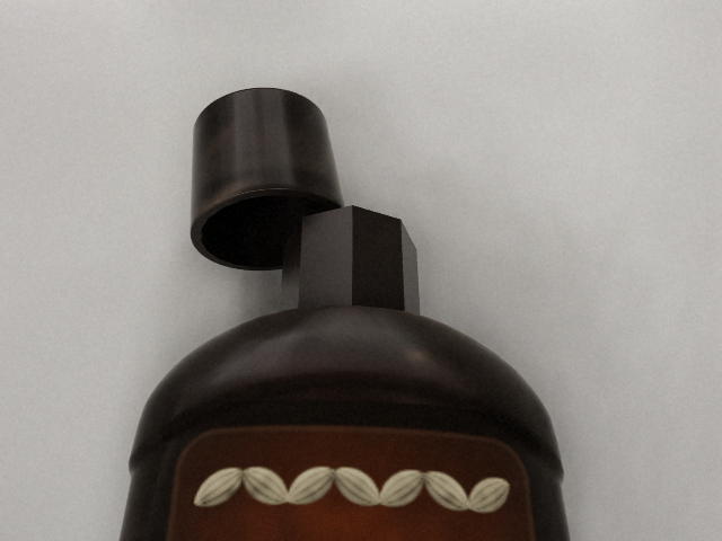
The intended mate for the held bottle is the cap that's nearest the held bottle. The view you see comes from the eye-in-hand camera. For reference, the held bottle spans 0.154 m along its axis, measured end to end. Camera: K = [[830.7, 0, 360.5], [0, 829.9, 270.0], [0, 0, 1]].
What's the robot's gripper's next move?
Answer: Swing the held bottle's back end 7 deg right and 8 deg away from the camera, pivoting on its leading end. Move the held bottle 15 mm left. Then slide it straight in.
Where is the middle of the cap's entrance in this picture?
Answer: x=270, y=233
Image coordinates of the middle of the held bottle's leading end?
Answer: x=350, y=247
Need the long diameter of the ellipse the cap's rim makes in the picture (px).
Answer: 138 px
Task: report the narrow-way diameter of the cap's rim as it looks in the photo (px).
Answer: 70 px
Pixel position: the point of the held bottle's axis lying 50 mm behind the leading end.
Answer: x=348, y=493
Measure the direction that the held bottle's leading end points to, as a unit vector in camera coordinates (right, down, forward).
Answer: [0.00, -0.82, 0.58]
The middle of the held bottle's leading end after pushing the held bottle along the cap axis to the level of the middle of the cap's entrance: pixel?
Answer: x=347, y=224
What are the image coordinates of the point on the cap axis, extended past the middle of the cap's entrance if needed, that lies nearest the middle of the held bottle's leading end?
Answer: x=272, y=256
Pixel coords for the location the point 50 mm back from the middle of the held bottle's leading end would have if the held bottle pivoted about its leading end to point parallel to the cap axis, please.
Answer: x=387, y=502
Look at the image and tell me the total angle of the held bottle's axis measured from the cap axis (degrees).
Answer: 11 deg
